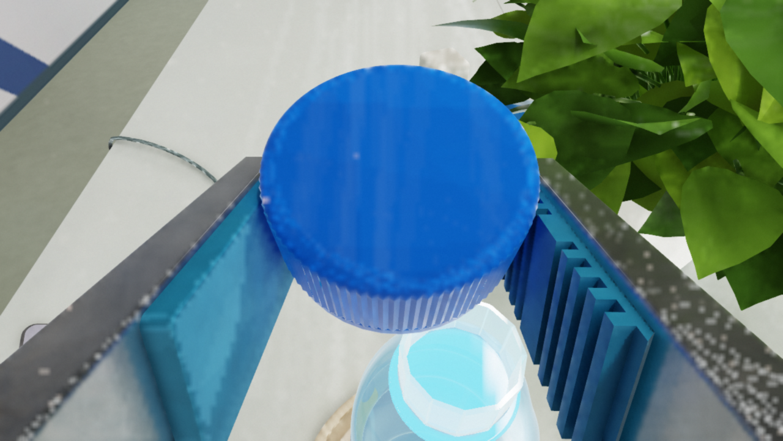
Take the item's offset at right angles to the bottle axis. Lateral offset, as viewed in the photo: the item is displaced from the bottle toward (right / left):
Left
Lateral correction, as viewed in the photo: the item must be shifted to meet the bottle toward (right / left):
Right
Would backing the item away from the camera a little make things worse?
No
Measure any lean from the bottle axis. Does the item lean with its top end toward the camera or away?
toward
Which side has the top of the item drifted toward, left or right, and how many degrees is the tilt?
Right, 2°
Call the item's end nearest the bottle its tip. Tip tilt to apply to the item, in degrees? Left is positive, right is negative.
-2°
